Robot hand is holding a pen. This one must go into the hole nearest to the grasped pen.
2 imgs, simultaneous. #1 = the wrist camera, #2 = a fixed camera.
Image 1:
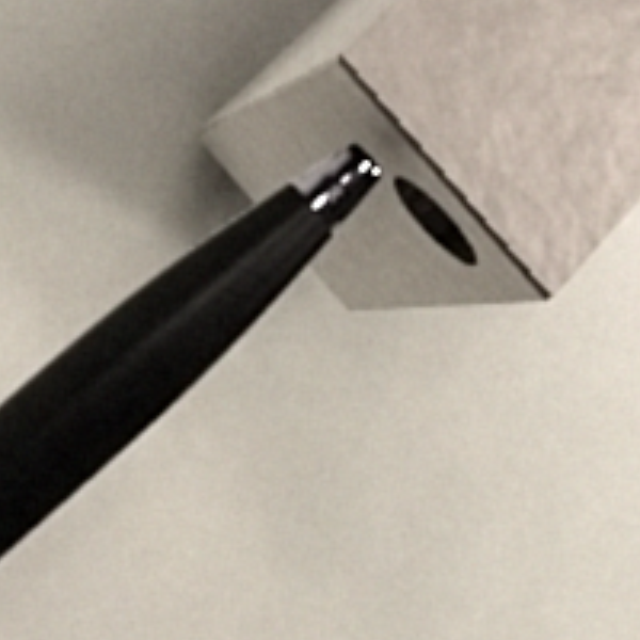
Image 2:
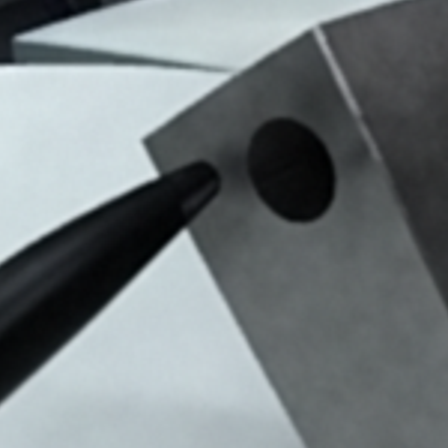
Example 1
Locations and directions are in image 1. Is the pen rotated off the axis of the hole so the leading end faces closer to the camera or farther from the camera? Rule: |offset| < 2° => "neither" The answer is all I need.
Closer
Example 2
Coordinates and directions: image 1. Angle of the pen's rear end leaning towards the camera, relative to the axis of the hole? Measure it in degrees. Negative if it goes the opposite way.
-5
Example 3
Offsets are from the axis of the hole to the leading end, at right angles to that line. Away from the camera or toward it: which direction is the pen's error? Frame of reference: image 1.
Toward the camera.
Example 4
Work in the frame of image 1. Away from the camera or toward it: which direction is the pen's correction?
Away from the camera.
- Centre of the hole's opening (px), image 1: x=434, y=221
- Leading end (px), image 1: x=368, y=158
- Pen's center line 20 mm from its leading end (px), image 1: x=170, y=331
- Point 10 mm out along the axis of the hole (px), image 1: x=348, y=312
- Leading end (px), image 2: x=208, y=176
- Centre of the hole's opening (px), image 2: x=290, y=171
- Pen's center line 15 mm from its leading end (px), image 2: x=85, y=264
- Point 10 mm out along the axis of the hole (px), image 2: x=210, y=215
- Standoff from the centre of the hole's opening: 1.5 mm
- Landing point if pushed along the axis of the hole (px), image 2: x=219, y=171
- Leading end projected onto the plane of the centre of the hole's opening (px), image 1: x=381, y=145
